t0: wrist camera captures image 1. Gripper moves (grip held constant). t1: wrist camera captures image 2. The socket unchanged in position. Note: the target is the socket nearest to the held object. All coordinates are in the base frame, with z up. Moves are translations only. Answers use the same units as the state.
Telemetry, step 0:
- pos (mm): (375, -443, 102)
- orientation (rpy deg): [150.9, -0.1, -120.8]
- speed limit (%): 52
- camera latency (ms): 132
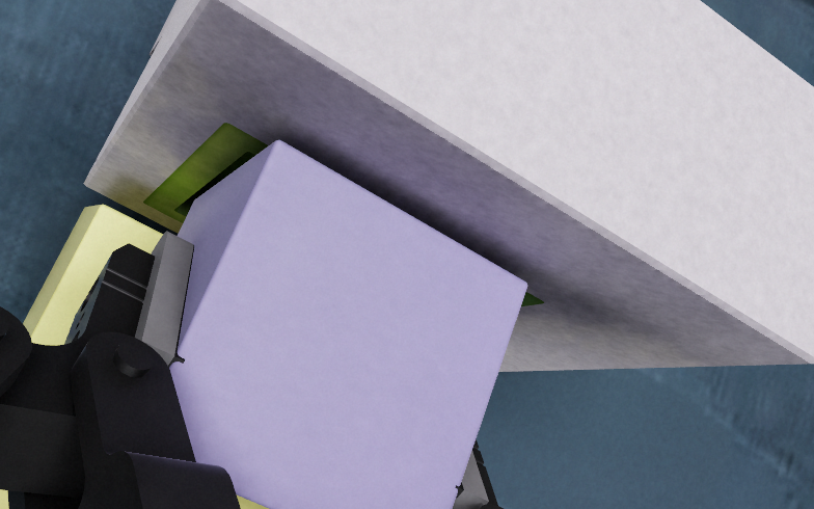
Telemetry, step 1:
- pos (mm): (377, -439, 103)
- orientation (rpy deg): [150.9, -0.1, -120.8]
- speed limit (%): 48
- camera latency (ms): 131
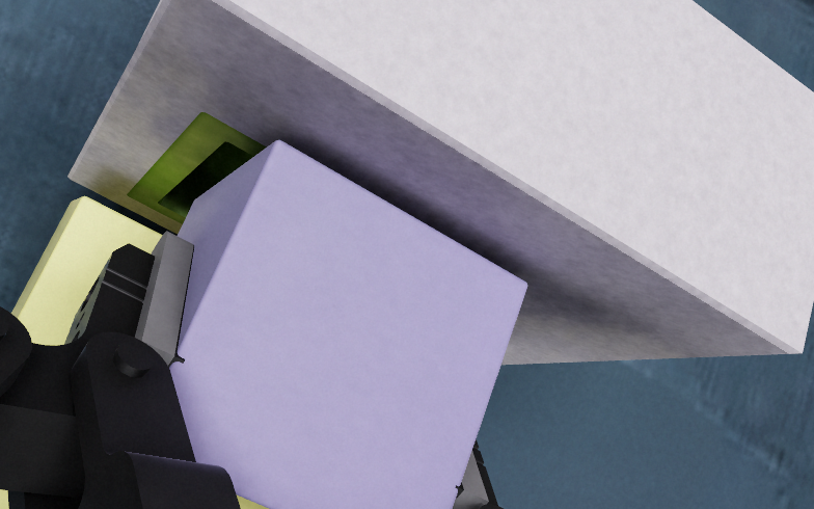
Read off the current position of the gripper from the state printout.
(377, -439, 103)
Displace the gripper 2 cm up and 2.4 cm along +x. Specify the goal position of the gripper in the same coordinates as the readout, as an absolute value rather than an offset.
(401, -439, 123)
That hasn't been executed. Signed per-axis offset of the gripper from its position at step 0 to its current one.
(2, 4, 1)
